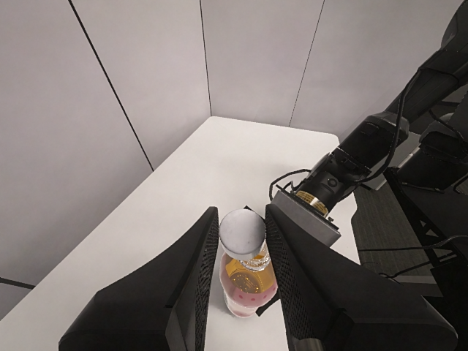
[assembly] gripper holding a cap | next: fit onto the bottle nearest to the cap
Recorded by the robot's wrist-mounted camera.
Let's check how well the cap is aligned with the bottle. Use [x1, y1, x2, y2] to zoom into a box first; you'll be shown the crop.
[170, 180, 290, 300]
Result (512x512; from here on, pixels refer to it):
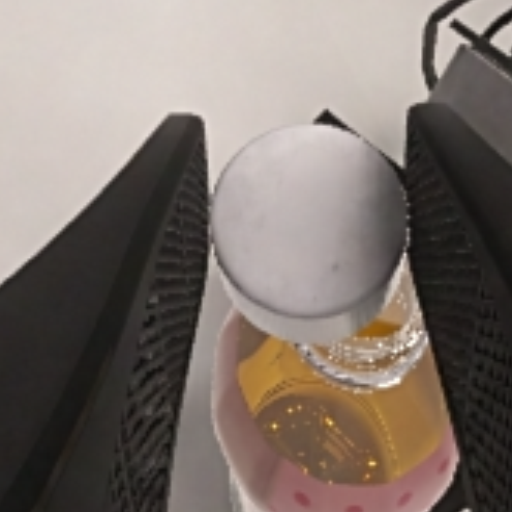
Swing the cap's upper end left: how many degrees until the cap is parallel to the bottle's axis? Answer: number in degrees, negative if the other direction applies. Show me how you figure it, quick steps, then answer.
Leading end at (309, 242)
10 mm back along its center line: (307, 215)
If it were straight, that would be at (312, 213)
The difference has a component of 4.4 px left
At about 6.63 px/mm, that's 4.4 / 6.63 = 0.7 mm
Its upper end leans asin(0.7 / 10) = 4° that way, so its leading end points right
Answer: -4
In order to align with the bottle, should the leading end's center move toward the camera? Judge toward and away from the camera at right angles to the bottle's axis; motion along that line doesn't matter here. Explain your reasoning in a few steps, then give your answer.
Leading end at (309, 242), bottle at (362, 276)
Gap along the axis ≈ 20.6 mm
Pushed straight on, it lands at (304, 291)
Its miss has a component of 29.3 px toward the camera
Scale that way ≈ 5.46 px/mm
Offset = 29.3 / 5.46 = 5.4 mm
Answer: no
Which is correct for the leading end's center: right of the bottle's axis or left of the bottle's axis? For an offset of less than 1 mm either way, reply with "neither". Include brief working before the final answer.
Leading end at (309, 242), bottle at (362, 276)
Gap along the axis ≈ 20.6 mm
Pushed straight on, it lands at (304, 291)
Its miss has a component of 54.6 px left
Scale that way ≈ 5.46 px/mm
Offset = 54.6 / 5.46 = 10.0 mm
Answer: left
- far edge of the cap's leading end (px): (326, 159)
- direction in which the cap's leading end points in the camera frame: [0.07, 0.69, 0.72]
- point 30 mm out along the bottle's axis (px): (382, 198)
